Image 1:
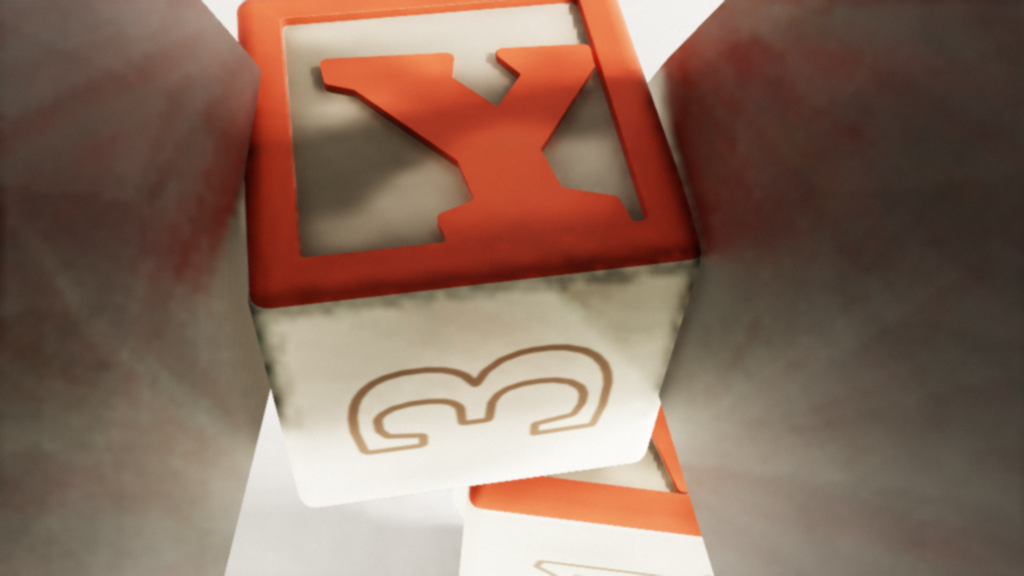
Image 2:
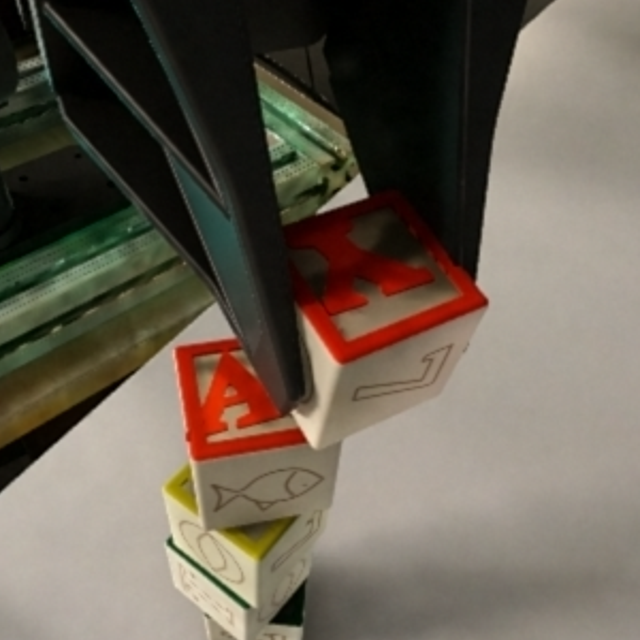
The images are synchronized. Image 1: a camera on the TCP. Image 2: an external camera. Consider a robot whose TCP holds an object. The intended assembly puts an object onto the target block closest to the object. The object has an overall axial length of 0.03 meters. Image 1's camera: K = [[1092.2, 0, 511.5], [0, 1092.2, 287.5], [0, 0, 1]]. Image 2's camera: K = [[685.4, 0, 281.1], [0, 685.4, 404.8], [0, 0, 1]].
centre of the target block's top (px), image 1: (645, 375)
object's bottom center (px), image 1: (453, 344)
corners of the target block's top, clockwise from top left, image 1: (506, 220), (802, 260), (806, 553), (464, 506)
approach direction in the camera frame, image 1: [-0.06, 0.48, 0.87]
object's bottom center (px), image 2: (342, 366)
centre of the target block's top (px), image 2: (254, 387)
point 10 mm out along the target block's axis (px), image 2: (254, 355)
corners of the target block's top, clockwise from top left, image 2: (170, 343), (310, 324), (346, 436), (188, 462)
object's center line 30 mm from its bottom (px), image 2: (369, 267)
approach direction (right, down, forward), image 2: [-0.03, 0.60, 0.80]
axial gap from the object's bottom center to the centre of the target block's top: 2 mm
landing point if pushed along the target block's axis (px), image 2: (341, 372)
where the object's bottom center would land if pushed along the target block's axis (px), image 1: (453, 354)
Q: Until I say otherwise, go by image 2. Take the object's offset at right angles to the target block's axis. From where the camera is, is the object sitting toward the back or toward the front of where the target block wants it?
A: back
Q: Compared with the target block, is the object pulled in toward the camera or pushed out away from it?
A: Pushed out
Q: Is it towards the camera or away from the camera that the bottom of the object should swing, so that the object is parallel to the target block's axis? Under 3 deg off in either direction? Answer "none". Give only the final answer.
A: towards
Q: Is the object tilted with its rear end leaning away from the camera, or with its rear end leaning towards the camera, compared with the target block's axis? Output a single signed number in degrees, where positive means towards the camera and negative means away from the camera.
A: 6
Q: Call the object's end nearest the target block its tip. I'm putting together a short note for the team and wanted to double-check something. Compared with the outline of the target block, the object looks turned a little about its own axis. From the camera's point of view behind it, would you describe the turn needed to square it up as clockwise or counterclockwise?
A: Clockwise
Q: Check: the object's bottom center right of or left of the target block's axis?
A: right
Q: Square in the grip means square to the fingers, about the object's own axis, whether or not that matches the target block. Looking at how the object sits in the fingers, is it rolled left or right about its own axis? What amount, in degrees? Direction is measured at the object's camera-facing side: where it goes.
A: right, 7 deg
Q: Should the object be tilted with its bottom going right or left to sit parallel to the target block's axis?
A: right
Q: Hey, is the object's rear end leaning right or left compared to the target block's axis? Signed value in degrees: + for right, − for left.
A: 4
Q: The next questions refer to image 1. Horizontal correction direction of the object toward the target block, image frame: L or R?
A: R
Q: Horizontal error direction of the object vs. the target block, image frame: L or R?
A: L
